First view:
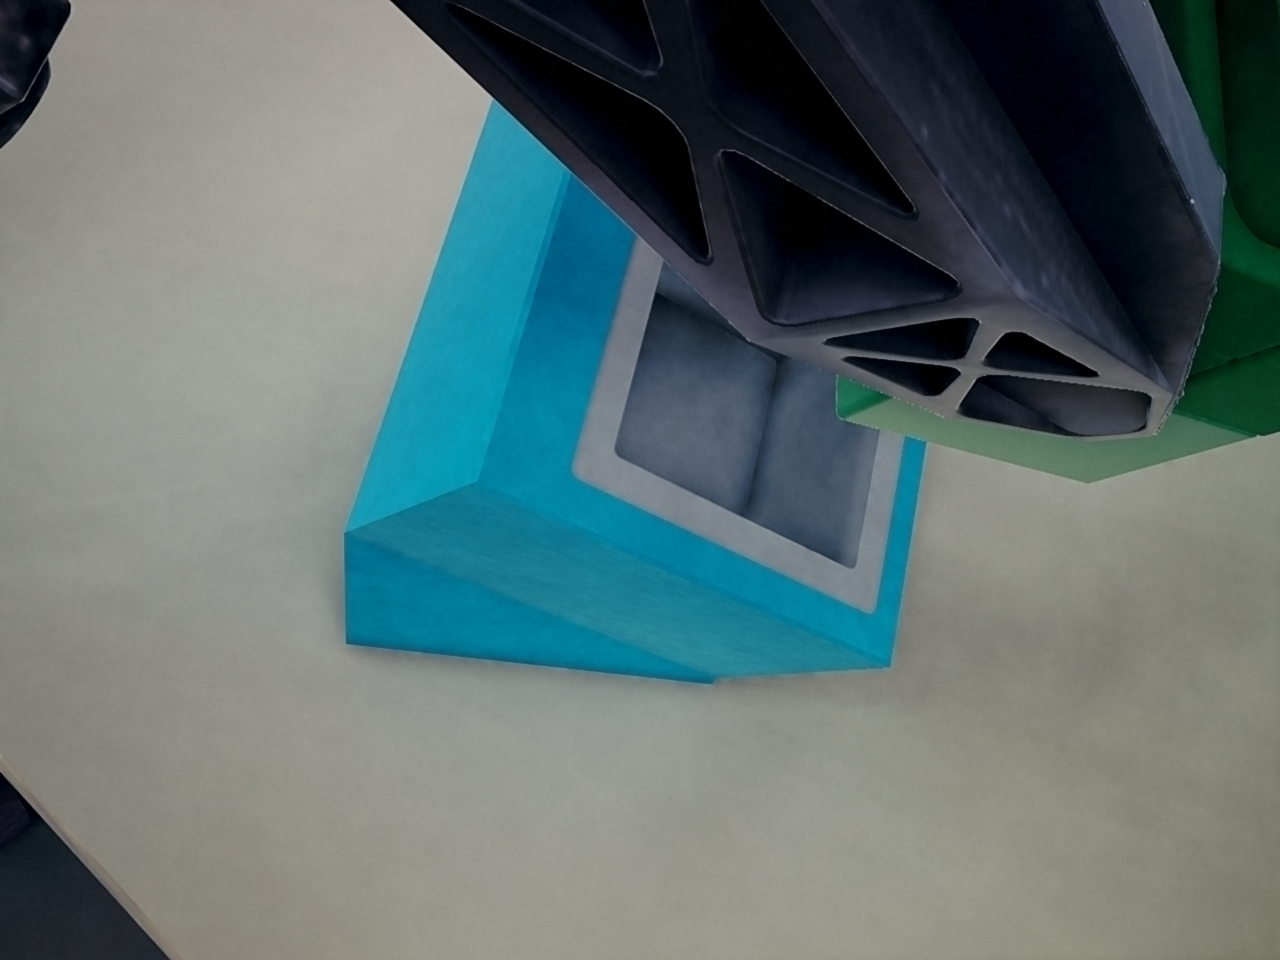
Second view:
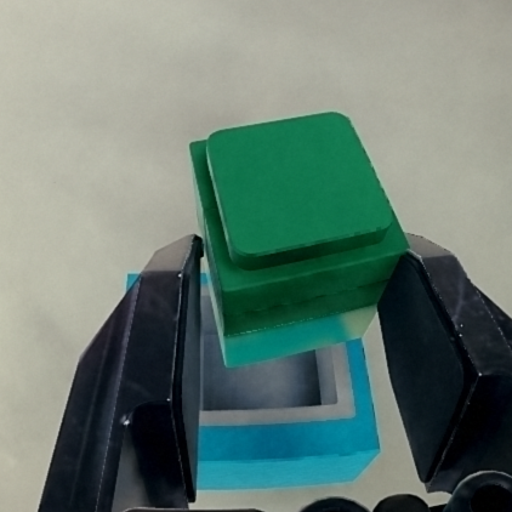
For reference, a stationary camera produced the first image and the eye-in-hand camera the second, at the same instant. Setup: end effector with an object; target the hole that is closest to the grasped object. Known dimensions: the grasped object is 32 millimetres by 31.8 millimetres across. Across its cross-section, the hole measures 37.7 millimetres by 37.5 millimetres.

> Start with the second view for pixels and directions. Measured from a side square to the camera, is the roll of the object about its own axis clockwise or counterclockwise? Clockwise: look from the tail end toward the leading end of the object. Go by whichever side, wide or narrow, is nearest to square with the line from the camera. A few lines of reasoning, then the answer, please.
Across its leading end, its midline runs from (212, 304) to (344, 276)
Square to the camera, that would run from (212, 280) to (347, 300)
So it's rolled about 22° counterclockwise
Answer: Counterclockwise
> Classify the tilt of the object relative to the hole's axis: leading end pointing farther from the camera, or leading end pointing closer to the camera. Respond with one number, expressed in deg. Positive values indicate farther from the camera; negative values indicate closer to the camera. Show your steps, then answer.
If it were straight, the object would be seen about 33° from end-on
It's seen about 26° from end-on
Its tail end leans 33 - 26 = 7° closer to the camera, so its leading end points farther from the camera
Answer: 7
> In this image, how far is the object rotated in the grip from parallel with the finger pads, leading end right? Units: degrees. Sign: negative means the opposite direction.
-1
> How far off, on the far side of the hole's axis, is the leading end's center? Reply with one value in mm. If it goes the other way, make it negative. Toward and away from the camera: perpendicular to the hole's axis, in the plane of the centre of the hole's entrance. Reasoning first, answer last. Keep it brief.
The second view: leading end at (280, 291), hole at (265, 348)
The first view: leading end at (969, 302), hole at (771, 376)
Let g be the gap along the axis, d the offset away from the second view's camera, and s the offset to the right in the second view
s ≈ 2.1 mm
In the second view it looks 13.5 mm out along the axis: 0.45 g + 0.89 d - 0.01 s = 13.5
In the first view it looks 20.8 mm out along the axis: 0.68 g + 0.46 d - 0.57 s = 20.8
Solving: g = 33.5 mm, d = -1.8 mm
Answer: -1.8
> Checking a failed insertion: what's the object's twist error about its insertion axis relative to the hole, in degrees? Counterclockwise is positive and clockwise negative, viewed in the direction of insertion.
10°
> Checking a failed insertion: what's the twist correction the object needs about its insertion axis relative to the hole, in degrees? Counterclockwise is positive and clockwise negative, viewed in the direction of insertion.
-10°
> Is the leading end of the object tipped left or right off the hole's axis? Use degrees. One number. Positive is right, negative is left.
-1
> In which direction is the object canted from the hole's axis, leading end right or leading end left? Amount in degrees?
1° left
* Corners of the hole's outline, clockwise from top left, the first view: (685, 175), (901, 312), (855, 571), (612, 455)
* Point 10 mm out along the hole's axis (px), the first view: (826, 355)
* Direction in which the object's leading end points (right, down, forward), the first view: [-0.45, 0.22, 0.86]
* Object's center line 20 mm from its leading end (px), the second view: (286, 247)
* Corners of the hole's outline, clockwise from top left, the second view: (199, 295), (322, 290), (338, 404), (198, 411)
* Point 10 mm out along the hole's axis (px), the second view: (266, 331)
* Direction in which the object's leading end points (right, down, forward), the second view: [0.05, 0.66, 0.75]
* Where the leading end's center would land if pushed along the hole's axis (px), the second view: (272, 354)
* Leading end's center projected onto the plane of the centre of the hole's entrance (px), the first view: (756, 382)
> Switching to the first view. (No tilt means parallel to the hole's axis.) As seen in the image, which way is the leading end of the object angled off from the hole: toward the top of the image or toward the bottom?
bottom
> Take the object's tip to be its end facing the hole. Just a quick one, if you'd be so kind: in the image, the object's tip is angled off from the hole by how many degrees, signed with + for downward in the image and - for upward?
+5°
